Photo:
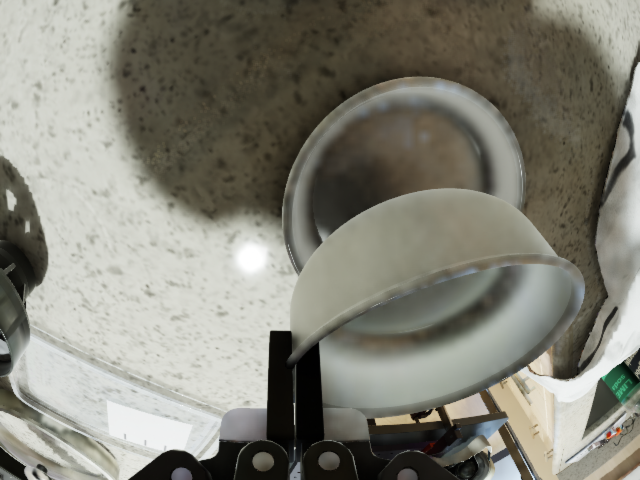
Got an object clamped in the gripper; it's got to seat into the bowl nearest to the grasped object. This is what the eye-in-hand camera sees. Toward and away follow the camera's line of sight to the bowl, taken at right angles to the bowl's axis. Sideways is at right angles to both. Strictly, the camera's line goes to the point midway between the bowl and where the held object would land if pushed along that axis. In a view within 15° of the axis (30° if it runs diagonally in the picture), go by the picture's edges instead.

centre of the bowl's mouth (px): (422, 218)
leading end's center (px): (413, 278)
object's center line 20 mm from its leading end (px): (427, 317)
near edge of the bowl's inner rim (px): (339, 116)
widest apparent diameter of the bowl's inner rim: 249 px
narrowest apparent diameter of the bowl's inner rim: 215 px
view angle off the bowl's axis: 34 deg
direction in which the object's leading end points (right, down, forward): [-0.09, -0.68, 0.73]
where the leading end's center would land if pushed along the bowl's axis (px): (392, 245)
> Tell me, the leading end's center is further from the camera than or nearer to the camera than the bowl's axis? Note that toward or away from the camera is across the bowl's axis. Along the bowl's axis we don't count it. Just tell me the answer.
further
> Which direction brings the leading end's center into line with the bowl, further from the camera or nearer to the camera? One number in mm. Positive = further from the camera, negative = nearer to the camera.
-1.4
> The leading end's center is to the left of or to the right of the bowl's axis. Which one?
left
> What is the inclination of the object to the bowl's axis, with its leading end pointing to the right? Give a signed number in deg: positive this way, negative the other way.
12
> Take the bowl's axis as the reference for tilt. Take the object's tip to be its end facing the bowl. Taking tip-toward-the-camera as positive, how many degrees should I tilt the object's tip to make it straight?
-11 degrees
